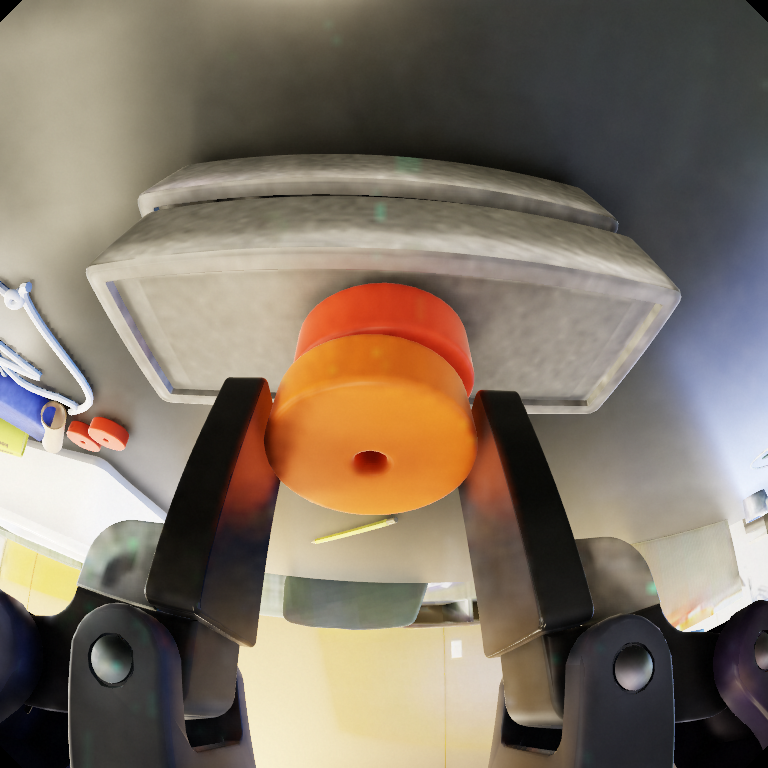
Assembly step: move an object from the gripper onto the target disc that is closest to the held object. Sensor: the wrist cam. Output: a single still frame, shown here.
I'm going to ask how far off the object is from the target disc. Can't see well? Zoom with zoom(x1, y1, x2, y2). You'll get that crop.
zoom(230, 210, 560, 540)
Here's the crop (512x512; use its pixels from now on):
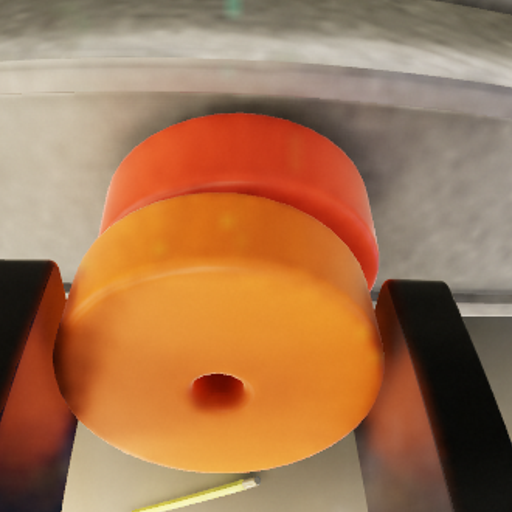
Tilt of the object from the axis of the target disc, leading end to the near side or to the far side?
far side
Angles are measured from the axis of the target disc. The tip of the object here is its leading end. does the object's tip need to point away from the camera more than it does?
no
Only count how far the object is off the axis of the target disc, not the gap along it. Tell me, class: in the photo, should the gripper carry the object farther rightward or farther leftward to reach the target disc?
It should carry it farther rightward.
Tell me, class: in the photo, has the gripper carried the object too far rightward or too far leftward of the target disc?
It has carried it too far leftward.
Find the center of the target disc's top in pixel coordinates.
(236, 285)
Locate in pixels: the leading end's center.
(220, 314)
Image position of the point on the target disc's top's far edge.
(234, 354)
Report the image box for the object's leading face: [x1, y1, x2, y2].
[73, 187, 366, 403]
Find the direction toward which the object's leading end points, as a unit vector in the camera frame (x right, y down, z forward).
[-0.01, -0.64, 0.77]
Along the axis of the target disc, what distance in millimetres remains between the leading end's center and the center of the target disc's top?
3.9 mm
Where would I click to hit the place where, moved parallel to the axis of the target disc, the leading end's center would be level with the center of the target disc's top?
(220, 286)
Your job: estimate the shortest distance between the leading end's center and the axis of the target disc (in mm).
1.9 mm
